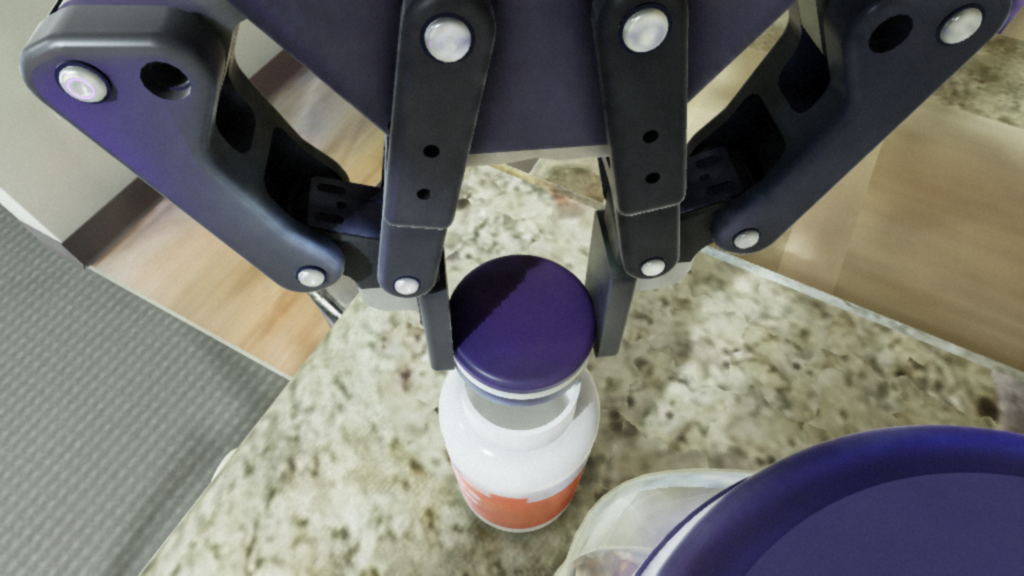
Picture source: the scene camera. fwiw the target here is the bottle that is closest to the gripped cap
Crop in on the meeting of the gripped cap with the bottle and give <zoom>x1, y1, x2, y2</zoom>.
<zoom>390, 256, 710, 576</zoom>
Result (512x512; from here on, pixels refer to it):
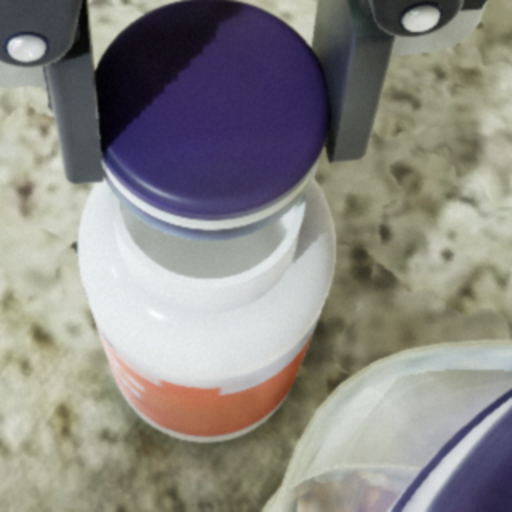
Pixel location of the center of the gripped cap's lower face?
[208, 133]
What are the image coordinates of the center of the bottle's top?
[207, 192]
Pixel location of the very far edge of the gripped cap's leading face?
[209, 37]
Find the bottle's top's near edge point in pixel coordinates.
[205, 289]
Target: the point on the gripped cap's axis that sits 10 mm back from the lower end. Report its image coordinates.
[209, 107]
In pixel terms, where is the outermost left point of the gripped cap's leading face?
[95, 130]
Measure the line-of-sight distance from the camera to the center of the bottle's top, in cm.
16.8 cm
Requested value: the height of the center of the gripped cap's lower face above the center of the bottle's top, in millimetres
3.3 mm
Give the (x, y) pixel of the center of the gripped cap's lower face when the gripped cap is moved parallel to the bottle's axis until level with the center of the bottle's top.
[207, 141]
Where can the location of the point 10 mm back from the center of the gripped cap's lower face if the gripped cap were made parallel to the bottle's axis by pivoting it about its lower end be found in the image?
[208, 107]
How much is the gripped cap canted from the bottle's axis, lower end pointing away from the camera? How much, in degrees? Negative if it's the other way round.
1
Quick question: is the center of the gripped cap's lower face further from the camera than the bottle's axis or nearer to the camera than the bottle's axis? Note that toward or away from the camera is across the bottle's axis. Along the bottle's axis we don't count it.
further
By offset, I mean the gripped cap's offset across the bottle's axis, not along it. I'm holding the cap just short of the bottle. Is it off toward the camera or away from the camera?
It's off away from the camera.
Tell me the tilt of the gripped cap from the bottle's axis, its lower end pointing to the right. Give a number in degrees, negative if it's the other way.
-1
